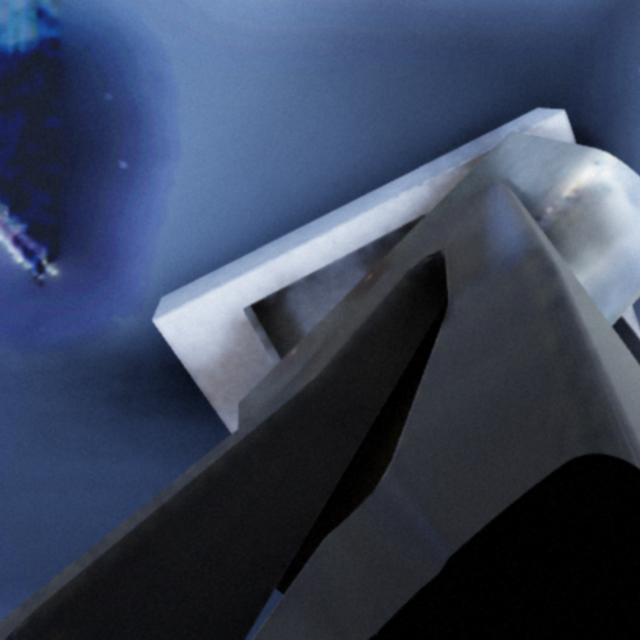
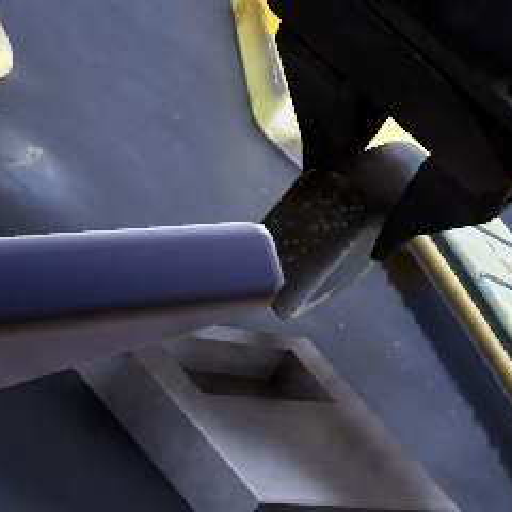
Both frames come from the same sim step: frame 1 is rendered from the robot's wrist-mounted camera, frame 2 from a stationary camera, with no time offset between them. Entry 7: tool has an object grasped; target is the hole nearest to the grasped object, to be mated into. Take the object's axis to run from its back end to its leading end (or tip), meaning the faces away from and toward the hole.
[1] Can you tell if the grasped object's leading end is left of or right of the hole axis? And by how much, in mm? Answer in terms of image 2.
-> 6.0 mm left

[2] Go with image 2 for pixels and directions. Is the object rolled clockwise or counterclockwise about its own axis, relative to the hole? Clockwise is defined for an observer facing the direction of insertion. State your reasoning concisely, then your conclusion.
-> Across its leading end, its midline runs from [266, 247] to [326, 303]
Matched to the hole, that would run from [271, 247] to [320, 303]
So it's rolled about 18° counterclockwise
=> counterclockwise
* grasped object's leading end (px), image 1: [414, 303]
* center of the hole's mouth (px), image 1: [404, 277]
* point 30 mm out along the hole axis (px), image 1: [445, 329]
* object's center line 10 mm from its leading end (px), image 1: [429, 325]
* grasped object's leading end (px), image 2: [296, 275]
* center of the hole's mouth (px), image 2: [248, 370]
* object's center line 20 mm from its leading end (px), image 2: [347, 214]
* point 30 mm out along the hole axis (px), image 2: [324, 280]
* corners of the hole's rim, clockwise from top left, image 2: [148, 331], [291, 350], [342, 407], [201, 392]
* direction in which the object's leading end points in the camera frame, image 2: [-0.64, 0.72, 0.27]
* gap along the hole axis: 26.4 mm
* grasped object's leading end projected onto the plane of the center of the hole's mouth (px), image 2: [229, 354]
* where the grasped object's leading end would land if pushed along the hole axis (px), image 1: [383, 262]
